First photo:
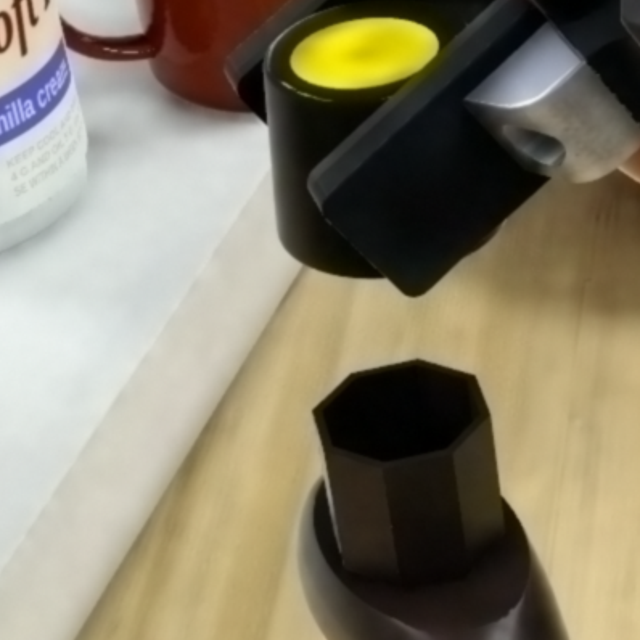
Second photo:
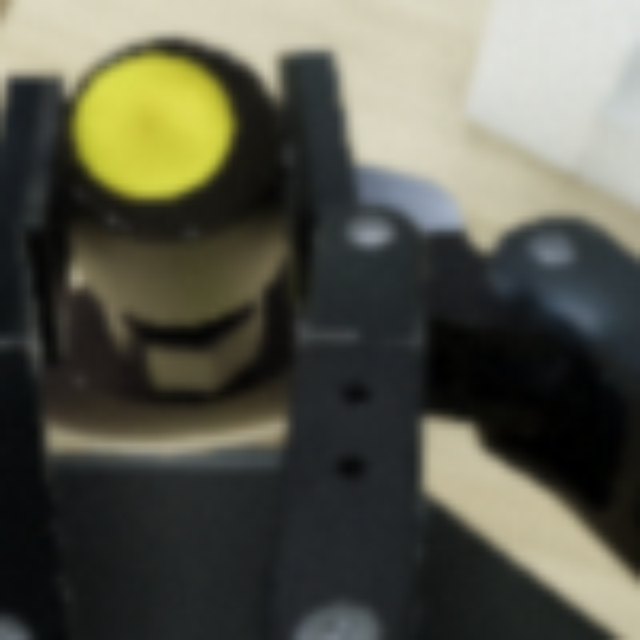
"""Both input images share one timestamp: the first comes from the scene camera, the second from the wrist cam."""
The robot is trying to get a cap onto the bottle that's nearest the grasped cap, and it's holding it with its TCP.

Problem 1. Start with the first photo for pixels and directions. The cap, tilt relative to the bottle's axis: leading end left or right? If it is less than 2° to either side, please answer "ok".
ok

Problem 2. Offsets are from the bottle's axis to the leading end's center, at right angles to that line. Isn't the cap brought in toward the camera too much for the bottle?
No

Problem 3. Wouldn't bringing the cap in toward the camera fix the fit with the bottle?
Yes

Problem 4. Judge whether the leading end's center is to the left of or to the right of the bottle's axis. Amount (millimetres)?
Right, 3.0 mm

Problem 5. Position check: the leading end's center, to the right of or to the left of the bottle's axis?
Right

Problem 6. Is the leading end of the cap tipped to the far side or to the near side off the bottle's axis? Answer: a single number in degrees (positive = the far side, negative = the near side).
-1

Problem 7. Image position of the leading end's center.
[393, 216]

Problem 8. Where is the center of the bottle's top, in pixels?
[401, 412]

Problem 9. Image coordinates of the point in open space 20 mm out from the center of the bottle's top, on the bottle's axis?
[383, 297]

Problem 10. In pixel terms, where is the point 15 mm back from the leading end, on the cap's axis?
[379, 120]

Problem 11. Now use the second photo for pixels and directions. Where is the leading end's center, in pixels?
[177, 217]

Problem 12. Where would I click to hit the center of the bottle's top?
[183, 277]

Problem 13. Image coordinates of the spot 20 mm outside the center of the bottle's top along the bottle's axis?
[177, 229]

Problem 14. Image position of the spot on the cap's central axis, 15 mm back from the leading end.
[173, 172]

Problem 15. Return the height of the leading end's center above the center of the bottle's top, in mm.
32.1 mm

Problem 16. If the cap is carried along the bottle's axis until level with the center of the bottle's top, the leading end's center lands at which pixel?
[187, 296]

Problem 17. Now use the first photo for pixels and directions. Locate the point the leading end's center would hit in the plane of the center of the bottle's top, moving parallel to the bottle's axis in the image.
[420, 404]

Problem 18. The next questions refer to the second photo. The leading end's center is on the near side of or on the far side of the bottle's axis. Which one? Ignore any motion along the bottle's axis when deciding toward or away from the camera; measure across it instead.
Near side
